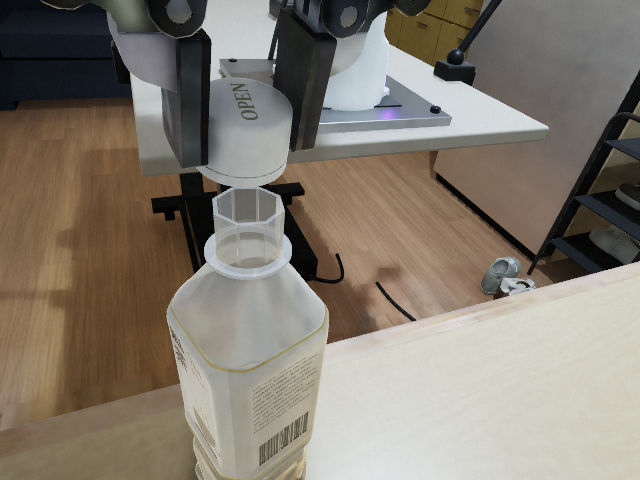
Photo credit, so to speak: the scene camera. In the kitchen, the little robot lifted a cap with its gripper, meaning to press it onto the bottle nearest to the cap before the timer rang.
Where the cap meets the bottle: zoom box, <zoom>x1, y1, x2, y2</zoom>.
<zoom>120, 50, 320, 250</zoom>
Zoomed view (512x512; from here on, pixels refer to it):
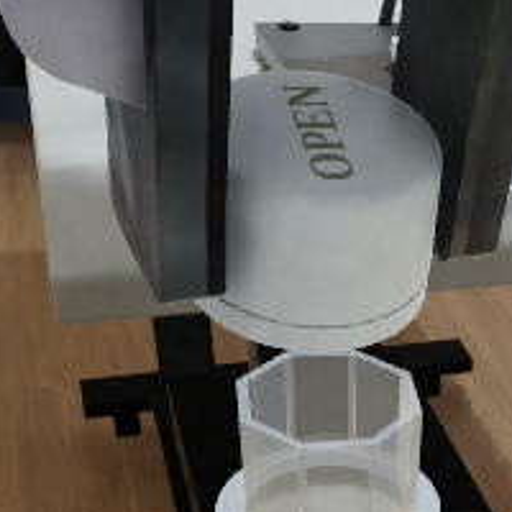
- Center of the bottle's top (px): (329, 395)
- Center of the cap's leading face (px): (307, 274)
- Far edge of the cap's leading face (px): (308, 204)
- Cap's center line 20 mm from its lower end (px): (317, 137)
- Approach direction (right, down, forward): [-0.10, 0.79, 0.61]
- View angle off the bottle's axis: 57°
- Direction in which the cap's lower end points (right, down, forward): [-0.20, 0.65, 0.73]
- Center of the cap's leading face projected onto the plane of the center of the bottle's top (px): (309, 375)

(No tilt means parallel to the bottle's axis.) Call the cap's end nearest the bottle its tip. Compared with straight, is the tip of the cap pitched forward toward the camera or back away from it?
The tip is pitched back away from the camera.

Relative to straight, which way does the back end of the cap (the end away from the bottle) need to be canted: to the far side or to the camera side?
Far side

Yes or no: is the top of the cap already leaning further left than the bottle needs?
no

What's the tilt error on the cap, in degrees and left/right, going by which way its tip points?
5° left

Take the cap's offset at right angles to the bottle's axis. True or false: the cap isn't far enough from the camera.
False

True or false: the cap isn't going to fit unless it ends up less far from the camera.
True
